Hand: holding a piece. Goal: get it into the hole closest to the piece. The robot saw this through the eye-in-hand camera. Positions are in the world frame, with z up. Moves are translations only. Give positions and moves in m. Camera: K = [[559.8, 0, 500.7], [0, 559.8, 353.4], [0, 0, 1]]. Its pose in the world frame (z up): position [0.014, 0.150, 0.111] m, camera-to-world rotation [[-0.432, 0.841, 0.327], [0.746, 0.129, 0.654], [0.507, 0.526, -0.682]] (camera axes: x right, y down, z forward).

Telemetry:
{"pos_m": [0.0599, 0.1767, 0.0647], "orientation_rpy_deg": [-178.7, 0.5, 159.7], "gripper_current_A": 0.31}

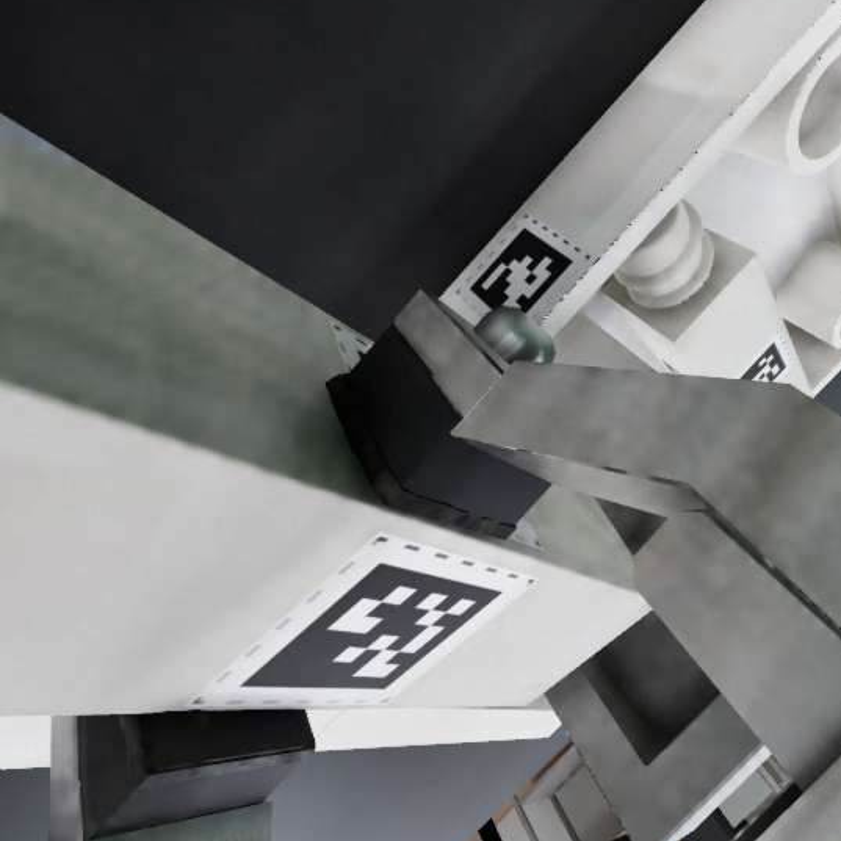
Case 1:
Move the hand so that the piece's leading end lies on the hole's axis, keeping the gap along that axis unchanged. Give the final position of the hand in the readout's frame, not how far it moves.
[0.0539, 0.1790, 0.0762]
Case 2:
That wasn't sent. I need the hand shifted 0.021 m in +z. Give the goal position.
[0.0599, 0.1767, 0.0857]
